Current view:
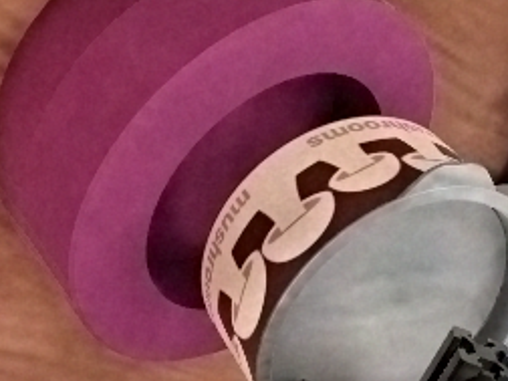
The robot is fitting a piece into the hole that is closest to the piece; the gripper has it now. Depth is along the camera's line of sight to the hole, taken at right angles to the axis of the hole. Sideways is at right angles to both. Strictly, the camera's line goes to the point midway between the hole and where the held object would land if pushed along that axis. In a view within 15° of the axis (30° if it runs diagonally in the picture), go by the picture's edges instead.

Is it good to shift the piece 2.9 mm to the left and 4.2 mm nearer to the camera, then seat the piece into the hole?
No. Swing the piece's back end 4° to the right and 16° further from the camera, pivoting on its leading end. Then make that move, and guide it straight in.

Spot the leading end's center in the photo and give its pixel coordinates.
(336, 243)

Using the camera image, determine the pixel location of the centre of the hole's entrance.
(272, 198)

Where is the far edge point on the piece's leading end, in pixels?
(401, 309)

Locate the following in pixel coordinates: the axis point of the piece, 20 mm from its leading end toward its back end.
(381, 294)

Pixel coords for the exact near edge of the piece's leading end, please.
(257, 159)

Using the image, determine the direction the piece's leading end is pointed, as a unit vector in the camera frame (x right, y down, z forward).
[-0.50, -0.34, 0.80]

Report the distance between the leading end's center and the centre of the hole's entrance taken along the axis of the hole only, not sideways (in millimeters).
18.1 mm

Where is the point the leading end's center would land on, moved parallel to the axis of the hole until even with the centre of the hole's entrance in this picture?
(288, 196)

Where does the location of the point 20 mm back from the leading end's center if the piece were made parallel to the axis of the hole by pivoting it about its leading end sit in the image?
(396, 299)
